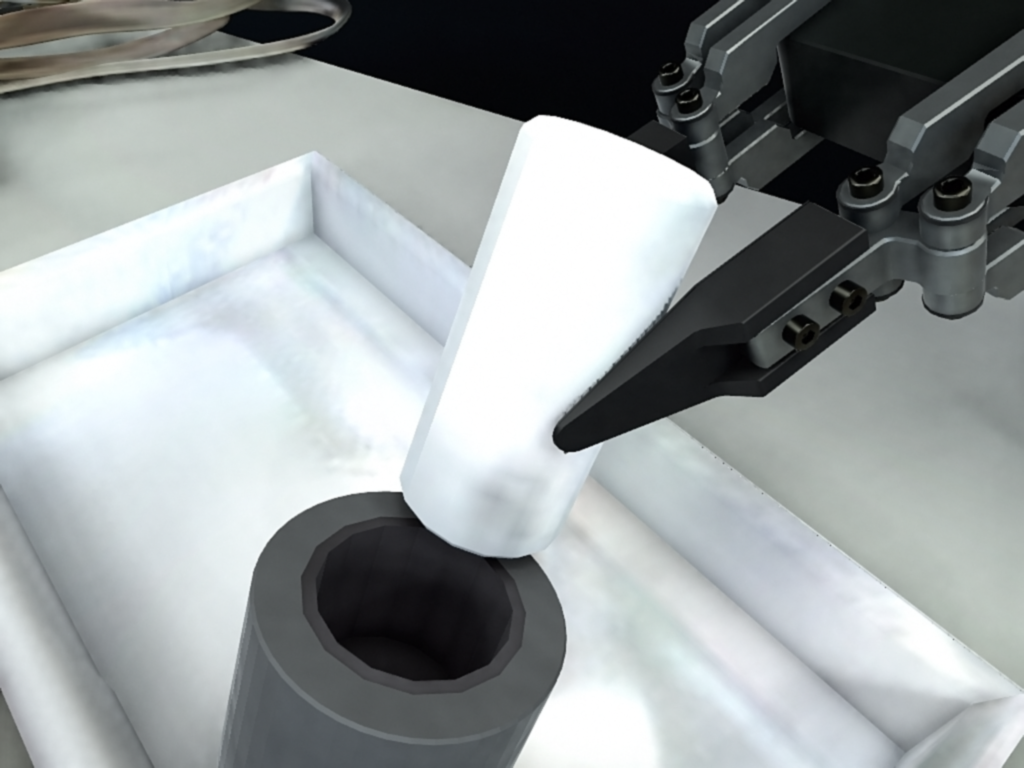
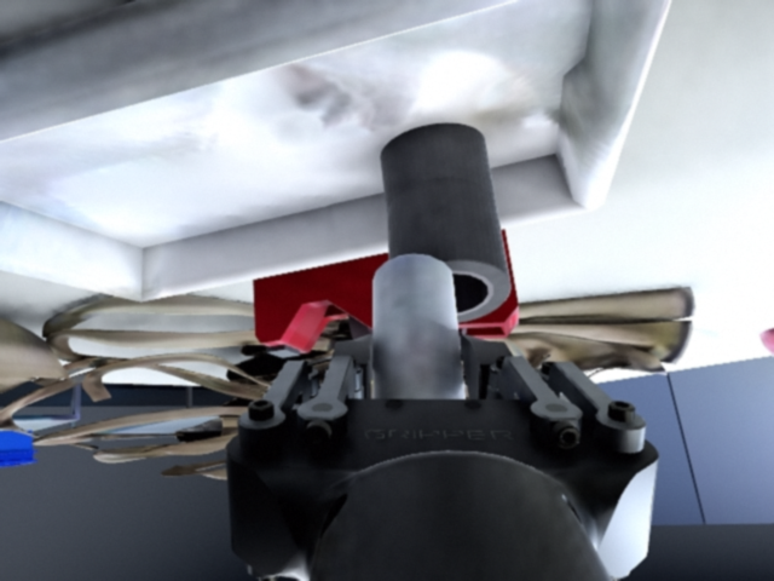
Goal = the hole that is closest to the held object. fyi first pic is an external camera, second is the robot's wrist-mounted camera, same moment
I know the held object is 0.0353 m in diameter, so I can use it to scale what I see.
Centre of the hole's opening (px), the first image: (417, 595)
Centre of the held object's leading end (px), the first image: (478, 505)
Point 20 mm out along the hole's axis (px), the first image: (445, 514)
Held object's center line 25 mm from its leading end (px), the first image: (518, 409)
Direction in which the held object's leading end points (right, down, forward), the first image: [-0.33, 0.83, 0.44]
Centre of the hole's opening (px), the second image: (450, 295)
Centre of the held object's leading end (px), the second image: (412, 276)
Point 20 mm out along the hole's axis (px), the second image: (454, 331)
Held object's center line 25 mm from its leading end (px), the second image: (415, 323)
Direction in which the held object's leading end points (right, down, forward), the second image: [-0.01, -0.81, 0.58]
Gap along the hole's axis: 2.4 mm
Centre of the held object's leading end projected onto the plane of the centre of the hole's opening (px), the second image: (412, 271)
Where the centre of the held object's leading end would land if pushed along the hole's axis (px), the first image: (475, 513)
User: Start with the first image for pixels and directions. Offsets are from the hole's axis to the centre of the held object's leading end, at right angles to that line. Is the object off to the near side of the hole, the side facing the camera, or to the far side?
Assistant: far
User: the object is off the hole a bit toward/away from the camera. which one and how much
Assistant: away, 27.9 mm
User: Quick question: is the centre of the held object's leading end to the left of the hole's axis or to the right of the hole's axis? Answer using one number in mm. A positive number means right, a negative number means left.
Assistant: +5.4
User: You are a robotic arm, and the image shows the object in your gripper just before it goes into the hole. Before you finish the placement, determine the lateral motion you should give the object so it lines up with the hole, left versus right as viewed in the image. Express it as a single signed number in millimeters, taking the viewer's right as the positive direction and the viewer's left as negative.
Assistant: -5.4 mm
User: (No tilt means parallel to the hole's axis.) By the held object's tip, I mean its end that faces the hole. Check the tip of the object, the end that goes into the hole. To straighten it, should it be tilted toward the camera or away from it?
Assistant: Away from it
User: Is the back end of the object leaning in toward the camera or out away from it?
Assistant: away
